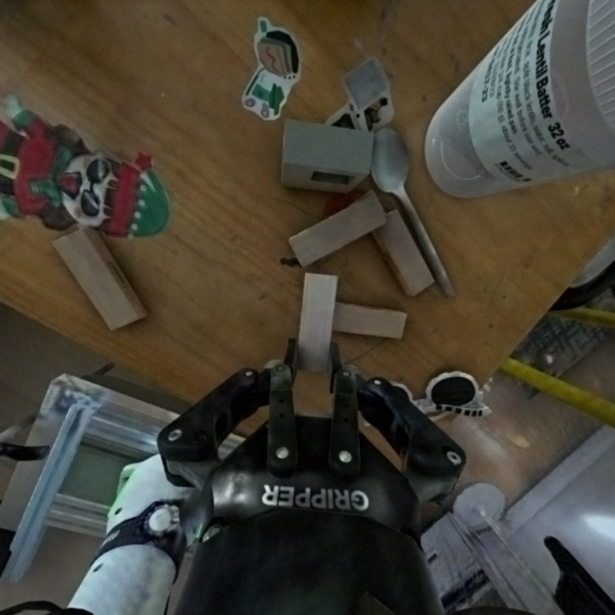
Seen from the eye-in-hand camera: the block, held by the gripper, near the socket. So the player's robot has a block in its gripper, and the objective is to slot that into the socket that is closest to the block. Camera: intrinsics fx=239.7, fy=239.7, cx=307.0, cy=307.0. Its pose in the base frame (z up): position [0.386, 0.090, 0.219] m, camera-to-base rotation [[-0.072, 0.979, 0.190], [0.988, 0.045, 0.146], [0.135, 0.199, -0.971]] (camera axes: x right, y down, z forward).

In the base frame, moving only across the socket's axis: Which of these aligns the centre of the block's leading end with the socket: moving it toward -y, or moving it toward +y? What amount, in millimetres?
+y, 2.5 mm
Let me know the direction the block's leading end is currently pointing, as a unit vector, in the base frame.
[-1.00, 0.04, -0.07]
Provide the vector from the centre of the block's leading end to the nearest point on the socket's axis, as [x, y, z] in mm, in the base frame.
[0.0, 2.5, -2.3]
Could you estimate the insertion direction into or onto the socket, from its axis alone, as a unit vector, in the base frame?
[-1.00, 0.00, 0.00]
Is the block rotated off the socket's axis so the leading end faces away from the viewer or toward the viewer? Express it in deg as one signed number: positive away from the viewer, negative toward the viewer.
4
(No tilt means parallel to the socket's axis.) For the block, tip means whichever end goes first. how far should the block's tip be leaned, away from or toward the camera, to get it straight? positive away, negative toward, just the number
-4°
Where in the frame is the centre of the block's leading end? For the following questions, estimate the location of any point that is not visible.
(321, 274)
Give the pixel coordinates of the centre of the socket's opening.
(332, 178)
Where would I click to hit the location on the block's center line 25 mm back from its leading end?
(317, 306)
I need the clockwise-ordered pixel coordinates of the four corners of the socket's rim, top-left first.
(314, 171), (356, 176), (347, 185), (309, 180)
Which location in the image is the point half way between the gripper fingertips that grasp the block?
(312, 350)
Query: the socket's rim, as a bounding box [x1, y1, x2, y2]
[309, 171, 356, 185]
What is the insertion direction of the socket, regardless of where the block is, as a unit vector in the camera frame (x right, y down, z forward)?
[0.07, -0.98, -0.19]
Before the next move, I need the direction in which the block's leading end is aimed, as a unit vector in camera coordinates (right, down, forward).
[0.10, -0.99, -0.12]
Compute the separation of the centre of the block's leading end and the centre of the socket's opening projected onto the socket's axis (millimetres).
69.7 mm
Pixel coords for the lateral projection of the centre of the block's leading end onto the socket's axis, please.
(323, 274)
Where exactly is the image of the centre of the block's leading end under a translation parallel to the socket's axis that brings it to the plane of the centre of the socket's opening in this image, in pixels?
(329, 177)
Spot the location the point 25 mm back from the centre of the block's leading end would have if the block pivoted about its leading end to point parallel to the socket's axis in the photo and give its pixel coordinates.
(318, 306)
